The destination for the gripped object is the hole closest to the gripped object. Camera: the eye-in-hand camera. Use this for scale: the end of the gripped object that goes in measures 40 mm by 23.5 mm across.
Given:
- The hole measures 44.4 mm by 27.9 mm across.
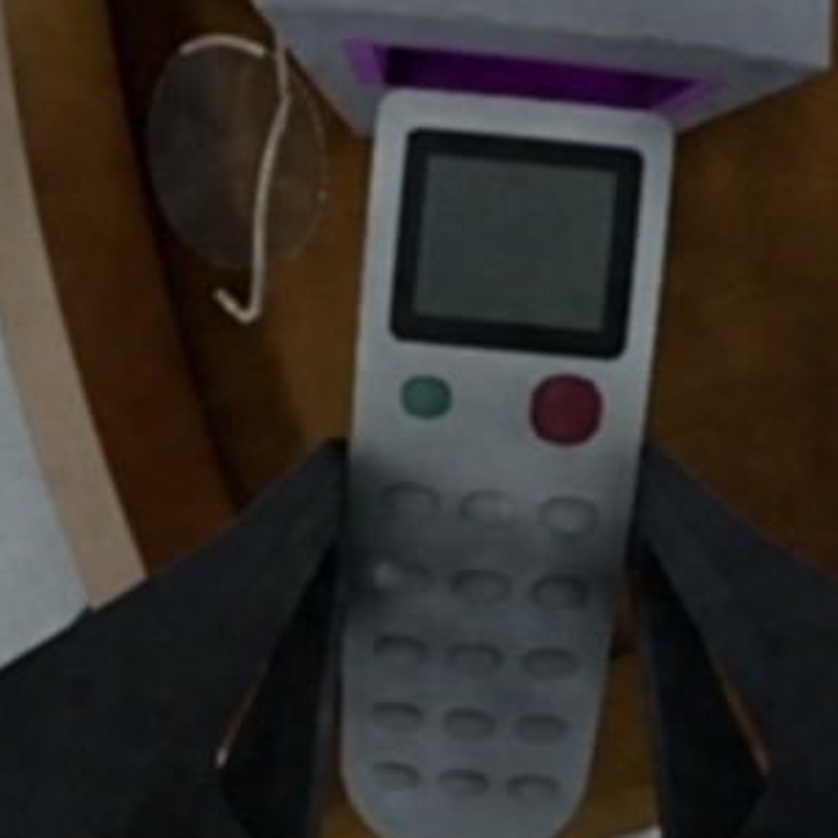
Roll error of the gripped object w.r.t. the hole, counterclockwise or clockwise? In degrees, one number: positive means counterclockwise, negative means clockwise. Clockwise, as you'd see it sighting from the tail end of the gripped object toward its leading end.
+5

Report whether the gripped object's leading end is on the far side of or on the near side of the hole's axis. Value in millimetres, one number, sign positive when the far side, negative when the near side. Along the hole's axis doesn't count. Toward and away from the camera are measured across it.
0
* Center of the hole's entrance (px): (526, 80)
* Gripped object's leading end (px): (526, 114)
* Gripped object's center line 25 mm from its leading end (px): (510, 282)
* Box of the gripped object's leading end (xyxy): [384, 87, 672, 138]
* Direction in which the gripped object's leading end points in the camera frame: [0.09, -0.99, -0.04]
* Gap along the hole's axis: 5 mm
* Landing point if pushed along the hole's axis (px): (529, 80)
